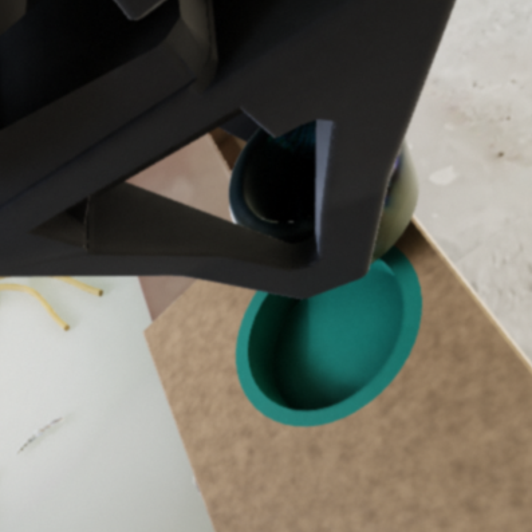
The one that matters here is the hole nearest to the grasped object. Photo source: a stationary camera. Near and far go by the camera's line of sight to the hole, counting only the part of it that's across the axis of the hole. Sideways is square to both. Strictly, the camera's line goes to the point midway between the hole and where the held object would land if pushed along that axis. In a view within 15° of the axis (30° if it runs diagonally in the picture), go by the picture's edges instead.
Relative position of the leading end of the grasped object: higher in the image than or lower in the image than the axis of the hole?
Higher
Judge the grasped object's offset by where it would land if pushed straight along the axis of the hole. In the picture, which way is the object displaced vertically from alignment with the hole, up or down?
Up
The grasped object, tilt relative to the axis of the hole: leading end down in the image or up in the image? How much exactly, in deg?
9 degrees down
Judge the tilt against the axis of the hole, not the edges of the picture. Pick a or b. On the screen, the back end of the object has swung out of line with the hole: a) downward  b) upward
b
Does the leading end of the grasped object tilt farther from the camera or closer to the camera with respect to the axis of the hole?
Farther
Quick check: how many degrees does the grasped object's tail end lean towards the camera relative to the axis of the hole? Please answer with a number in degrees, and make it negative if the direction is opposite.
6
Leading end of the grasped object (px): (331, 212)
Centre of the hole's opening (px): (318, 329)
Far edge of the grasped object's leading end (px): (283, 176)
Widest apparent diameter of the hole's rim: 179 px
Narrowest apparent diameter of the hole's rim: 135 px
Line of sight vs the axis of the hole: 38 degrees
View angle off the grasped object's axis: 39 degrees
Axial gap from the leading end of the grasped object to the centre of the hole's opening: 5 mm
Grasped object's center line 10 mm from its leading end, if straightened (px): (307, 190)
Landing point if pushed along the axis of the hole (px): (343, 223)
